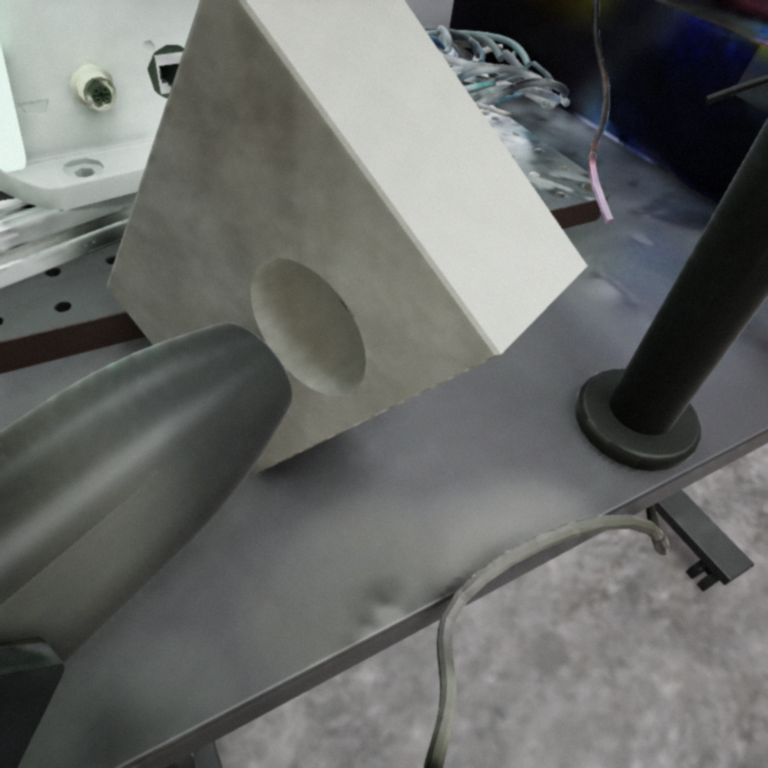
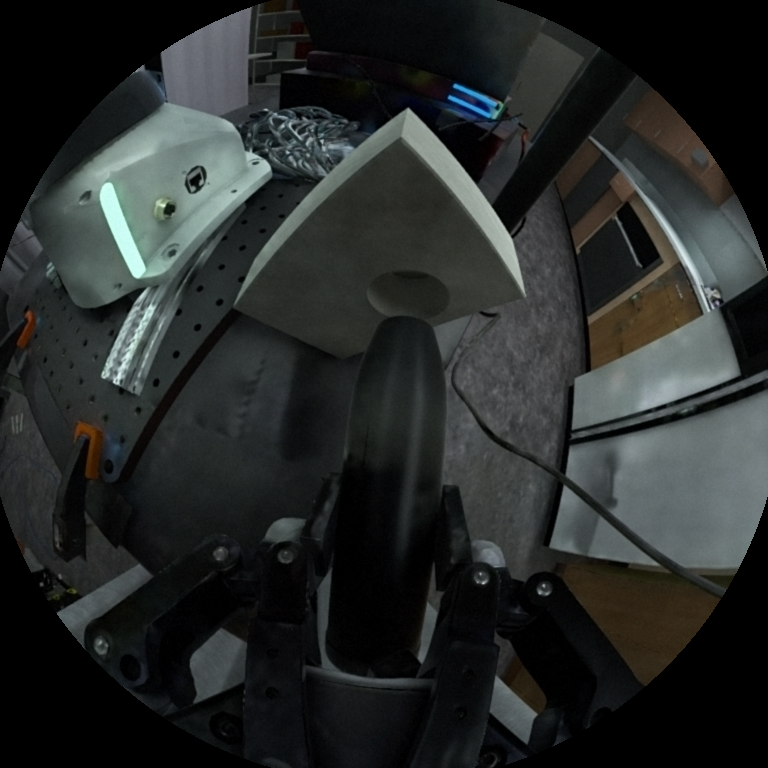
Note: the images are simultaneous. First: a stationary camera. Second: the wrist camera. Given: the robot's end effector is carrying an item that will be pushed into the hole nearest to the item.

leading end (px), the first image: (256, 364)
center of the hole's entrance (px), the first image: (305, 331)
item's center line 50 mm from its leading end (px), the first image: (65, 518)
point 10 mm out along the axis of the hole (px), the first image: (276, 350)
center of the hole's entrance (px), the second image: (408, 297)
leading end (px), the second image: (405, 327)
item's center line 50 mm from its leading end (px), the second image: (395, 443)
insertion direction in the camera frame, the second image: [0.11, -0.94, 0.34]
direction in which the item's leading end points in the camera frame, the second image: [0.10, -0.96, 0.26]
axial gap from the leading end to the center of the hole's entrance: 17 mm
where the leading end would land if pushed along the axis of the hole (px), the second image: (407, 298)
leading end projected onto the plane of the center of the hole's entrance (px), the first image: (305, 331)
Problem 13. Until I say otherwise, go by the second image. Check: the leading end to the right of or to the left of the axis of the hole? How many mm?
0 mm
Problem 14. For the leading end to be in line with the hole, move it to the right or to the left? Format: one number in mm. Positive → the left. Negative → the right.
0
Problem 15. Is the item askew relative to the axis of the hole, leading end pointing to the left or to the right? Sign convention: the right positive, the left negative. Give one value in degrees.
-1
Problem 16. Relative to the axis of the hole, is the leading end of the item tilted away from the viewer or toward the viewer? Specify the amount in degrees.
toward, 4 deg
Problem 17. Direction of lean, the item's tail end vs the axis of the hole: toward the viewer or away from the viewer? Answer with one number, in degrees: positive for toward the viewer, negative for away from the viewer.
-4
